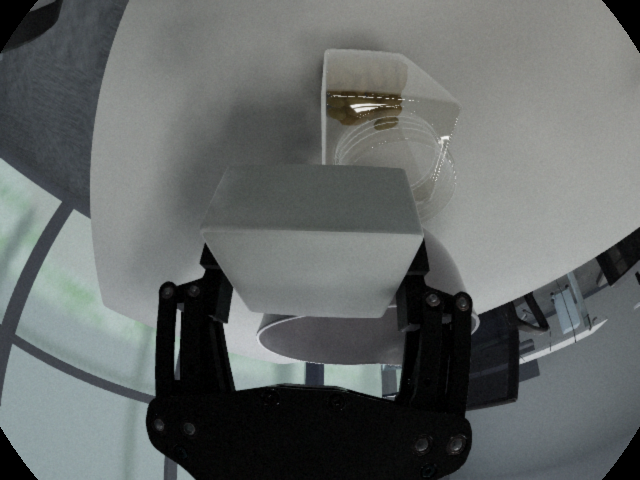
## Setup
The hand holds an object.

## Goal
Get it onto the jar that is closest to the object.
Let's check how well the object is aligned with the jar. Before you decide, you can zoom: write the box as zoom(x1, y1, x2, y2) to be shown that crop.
zoom(110, 40, 500, 430)
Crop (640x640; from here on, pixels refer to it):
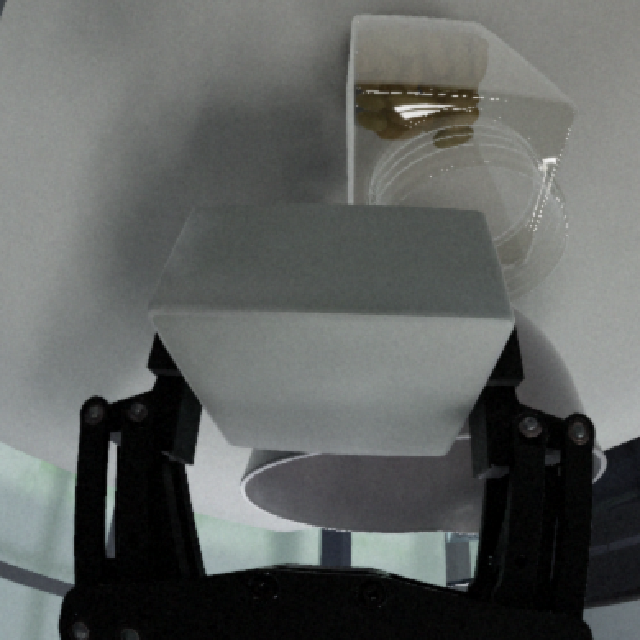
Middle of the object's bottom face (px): (339, 304)
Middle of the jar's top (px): (474, 250)
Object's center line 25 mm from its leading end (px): (331, 401)
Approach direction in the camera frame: [0.03, -0.79, 0.61]
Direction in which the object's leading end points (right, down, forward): [0.05, -0.80, 0.60]
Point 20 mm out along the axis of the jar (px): (492, 321)
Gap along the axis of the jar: 5.1 mm
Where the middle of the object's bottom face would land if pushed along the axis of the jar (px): (339, 288)
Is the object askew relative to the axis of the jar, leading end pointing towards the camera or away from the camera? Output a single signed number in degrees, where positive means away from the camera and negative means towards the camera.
0
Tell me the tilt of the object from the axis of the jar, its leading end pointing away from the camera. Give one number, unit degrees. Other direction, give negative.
0
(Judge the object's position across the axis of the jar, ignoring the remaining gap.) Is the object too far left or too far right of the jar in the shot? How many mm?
Left, 31.7 mm
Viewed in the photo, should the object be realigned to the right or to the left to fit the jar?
Right
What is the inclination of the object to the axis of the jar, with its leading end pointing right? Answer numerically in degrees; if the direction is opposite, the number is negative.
2
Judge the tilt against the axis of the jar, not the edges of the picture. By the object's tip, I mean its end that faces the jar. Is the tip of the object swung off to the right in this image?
Yes.
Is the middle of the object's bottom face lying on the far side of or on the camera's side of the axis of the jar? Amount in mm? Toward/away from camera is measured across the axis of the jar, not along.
Far side, 8.2 mm
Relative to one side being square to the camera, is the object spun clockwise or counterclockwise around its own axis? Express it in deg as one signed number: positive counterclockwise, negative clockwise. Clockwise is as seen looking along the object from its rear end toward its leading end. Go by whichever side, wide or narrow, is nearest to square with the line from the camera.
4
